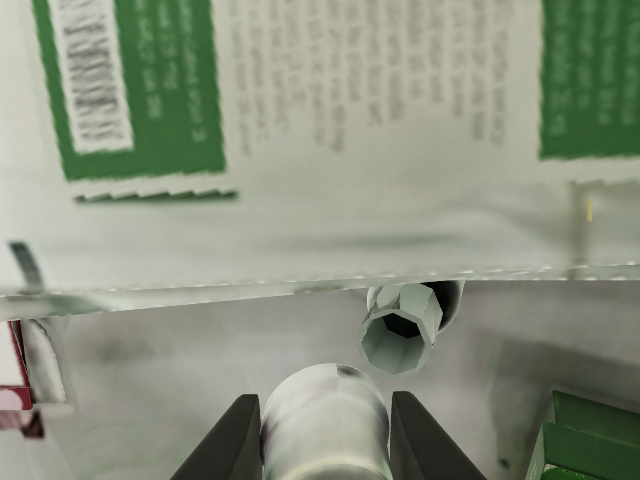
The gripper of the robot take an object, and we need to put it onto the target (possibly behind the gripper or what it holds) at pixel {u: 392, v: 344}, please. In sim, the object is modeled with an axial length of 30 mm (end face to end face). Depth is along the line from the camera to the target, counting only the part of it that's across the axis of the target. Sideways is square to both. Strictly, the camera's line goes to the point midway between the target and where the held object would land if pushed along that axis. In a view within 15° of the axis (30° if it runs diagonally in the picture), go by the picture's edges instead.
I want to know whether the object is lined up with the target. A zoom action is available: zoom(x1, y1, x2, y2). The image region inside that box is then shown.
zoom(120, 160, 440, 480)
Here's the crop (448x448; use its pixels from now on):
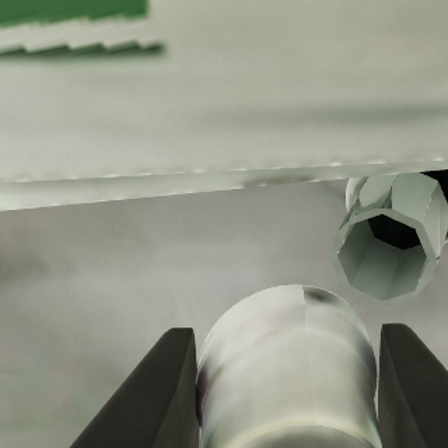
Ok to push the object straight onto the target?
Not yet. Tilt the object's rear end 16° to the left and 8° away from the viewer, pivoting on its leading end. Shift the object 5.4 mm to the right and 2.5 mm toward the viewer. Then guide it straight on.
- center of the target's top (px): [382, 258]
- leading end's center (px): [283, 360]
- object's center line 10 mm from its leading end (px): [286, 402]
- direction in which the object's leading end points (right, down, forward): [-0.03, -0.22, 0.97]
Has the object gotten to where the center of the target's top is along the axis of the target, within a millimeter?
no
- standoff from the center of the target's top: 37.0 mm
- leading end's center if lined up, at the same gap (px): [330, 366]
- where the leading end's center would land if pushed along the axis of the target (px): [345, 255]
